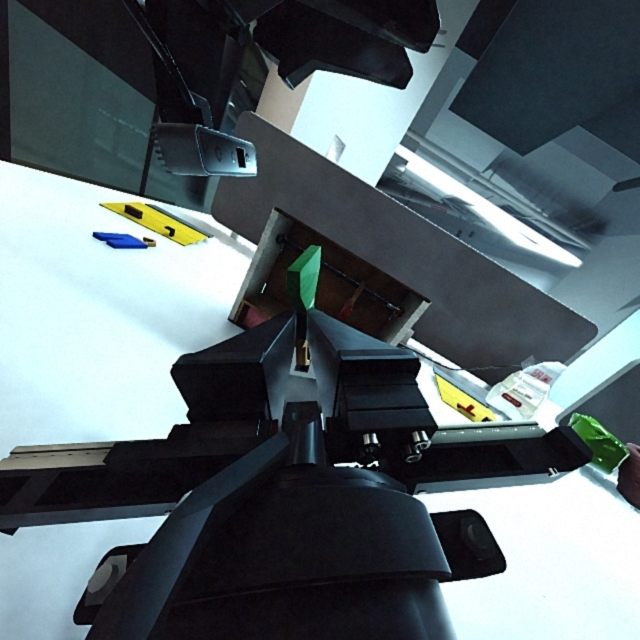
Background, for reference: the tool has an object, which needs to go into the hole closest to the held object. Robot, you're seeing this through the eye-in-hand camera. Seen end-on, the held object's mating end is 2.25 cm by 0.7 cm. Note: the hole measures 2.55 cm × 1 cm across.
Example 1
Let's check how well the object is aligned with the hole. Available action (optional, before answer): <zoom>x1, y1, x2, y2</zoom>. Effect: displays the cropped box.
<zoom>210, 260, 390, 440</zoom>
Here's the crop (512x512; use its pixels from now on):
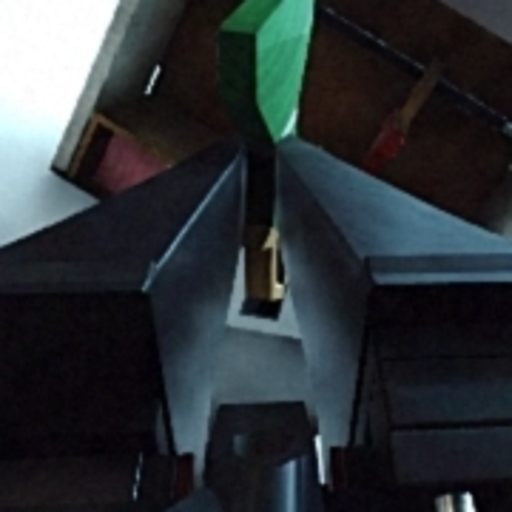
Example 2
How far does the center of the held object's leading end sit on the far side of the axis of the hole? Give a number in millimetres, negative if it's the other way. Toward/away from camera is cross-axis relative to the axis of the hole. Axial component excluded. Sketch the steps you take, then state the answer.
Leading end at (270, 296), hole at (270, 281)
Gap along the axis ≈ 5.8 mm
Pushed straight in, it lands at (270, 310)
Its miss has a component of 28.9 px nearer to the camera
Scale that way ≈ 2.57 px/mm
Offset = 28.9 / 2.57 = 11.2 mm
Final answer: -11.2
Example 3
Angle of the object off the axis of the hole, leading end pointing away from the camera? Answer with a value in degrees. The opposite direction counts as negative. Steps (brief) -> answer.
Leading end at (270, 296)
50 mm back along its center line: (272, 143)
If it were straight, that would be at (271, 142)
The difference has a component of 1.9 px nearer to the camera
At about 2.33 px/mm, that's 1.9 / 2.33 = 0.8 mm
Its back end leans asin(0.8 / 50) = 1° that way, so its leading end points further from the camera
Final answer: 1
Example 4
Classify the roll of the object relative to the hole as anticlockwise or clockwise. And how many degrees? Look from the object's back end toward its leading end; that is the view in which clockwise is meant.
clockwise, 2°
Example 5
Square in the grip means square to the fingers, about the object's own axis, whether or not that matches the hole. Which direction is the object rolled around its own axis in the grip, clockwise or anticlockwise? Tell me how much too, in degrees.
clockwise, 17°
